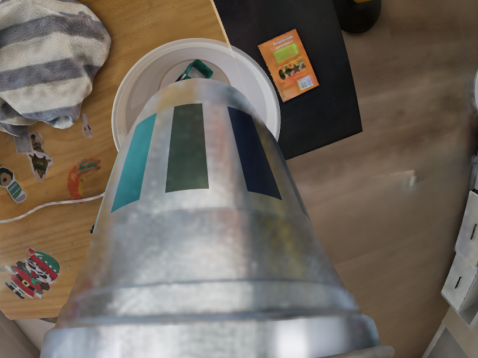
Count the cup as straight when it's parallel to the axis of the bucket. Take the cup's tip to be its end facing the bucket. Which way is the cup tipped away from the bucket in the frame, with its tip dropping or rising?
rising
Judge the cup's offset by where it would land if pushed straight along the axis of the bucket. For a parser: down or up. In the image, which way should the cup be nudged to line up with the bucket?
down
